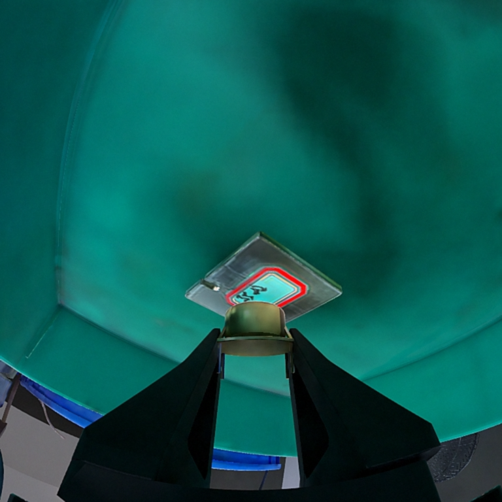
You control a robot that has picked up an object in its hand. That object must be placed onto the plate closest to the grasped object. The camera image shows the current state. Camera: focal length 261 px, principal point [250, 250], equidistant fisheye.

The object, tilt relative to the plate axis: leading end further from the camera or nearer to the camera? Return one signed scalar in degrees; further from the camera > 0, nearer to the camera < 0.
-7.8

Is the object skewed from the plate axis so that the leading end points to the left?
Yes

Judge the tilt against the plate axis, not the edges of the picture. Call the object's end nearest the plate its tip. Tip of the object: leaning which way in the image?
Left

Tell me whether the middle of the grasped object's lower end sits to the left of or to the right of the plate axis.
Left

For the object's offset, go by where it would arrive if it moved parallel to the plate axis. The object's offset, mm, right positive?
-1.0 mm

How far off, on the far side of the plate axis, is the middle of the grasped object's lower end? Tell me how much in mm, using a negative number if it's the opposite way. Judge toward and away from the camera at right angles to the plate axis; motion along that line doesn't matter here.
0.2

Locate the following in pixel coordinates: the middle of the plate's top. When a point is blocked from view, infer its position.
[258, 296]

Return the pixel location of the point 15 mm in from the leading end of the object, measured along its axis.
[255, 343]

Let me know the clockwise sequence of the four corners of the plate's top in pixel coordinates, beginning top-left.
[183, 297], [254, 232], [344, 292], [261, 335]

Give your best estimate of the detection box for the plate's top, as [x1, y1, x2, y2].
[183, 232, 344, 335]

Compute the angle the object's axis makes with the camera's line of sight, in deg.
66.3

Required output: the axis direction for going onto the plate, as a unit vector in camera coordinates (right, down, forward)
[0.12, -0.70, 0.70]

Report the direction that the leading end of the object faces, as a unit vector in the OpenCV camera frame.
[0.00, -0.80, 0.60]

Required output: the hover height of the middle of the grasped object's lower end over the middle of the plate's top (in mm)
8.1

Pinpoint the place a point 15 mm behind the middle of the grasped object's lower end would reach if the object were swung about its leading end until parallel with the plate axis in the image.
[250, 341]

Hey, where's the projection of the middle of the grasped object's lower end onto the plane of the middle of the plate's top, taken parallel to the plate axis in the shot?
[256, 296]

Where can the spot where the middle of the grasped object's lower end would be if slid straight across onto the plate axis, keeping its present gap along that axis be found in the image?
[257, 311]
